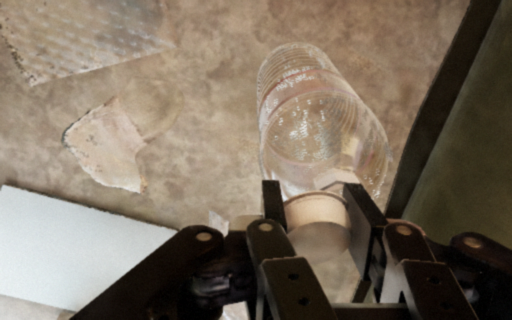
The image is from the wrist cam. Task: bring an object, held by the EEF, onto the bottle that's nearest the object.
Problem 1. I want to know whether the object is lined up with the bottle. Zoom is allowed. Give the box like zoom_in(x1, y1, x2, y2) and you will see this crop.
zoom_in(210, 100, 410, 300)
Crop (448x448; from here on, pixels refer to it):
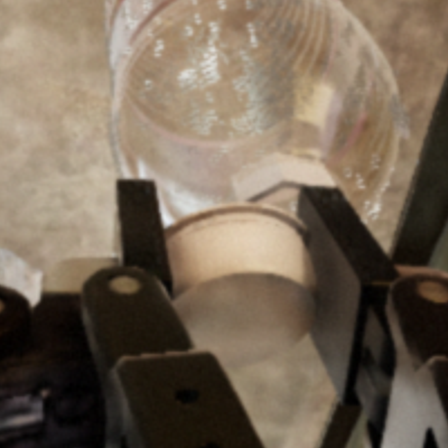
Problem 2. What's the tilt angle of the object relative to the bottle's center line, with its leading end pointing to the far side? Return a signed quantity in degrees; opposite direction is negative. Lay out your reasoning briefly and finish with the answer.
Leading end at [226, 259]
10 mm back along its center line: [237, 304]
If it were straight, that would be at [234, 292]
The difference has a component of 13.5 px to the far side
At about 4.81 px/mm, that's 13.5 / 4.81 = 2.8 mm
Its back end leans asin(2.8 / 10) = 16° that way, so its leading end points to the near side
=> -16
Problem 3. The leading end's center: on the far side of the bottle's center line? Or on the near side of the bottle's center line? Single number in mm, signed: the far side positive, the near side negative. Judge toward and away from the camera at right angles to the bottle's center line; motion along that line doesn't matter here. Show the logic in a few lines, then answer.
Leading end at [226, 259], bottle at [289, 237]
Gap along the axis ≈ 9.9 mm
Pushed straight on, it lands at [220, 229]
Its miss has a component of 25.1 px to the near side
Scale that way ≈ 4.47 px/mm
Offset = 25.1 / 4.47 = 5.6 mm
=> -5.6
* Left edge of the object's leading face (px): [144, 279]
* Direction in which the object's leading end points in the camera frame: [-0.08, -0.67, 0.74]
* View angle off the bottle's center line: 35°
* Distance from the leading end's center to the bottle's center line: 13.3 mm
